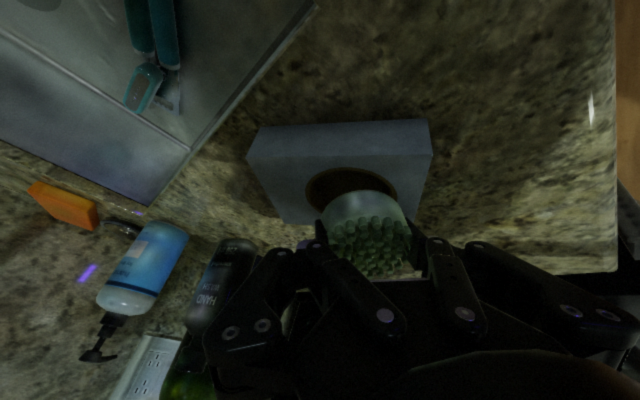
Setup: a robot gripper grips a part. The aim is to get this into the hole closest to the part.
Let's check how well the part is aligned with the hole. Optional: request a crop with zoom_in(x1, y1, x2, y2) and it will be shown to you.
zoom_in(250, 110, 440, 300)
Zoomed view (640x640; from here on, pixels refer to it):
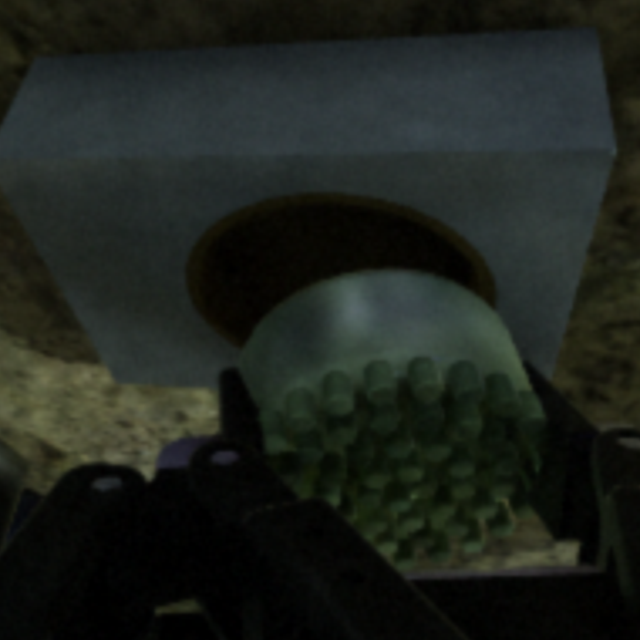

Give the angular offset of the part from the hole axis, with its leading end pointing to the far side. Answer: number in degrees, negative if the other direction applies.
12

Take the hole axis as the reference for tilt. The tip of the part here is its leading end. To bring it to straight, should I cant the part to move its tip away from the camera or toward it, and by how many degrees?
Tip toward the camera, 12°

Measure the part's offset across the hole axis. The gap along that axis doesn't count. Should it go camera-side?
Yes.

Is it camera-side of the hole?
No.

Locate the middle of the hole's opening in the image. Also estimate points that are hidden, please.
(335, 300)

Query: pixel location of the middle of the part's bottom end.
(368, 362)

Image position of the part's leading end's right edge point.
(496, 357)

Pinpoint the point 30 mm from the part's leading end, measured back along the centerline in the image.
(392, 473)

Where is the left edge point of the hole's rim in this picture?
(198, 287)

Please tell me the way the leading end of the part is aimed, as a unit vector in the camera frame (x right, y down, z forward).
[-0.03, -0.67, 0.74]

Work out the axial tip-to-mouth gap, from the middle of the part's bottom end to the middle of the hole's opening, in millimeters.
7.6 mm

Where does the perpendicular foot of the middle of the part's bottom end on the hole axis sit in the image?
(332, 328)

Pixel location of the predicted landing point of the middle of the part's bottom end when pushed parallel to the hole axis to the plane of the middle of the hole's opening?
(370, 335)
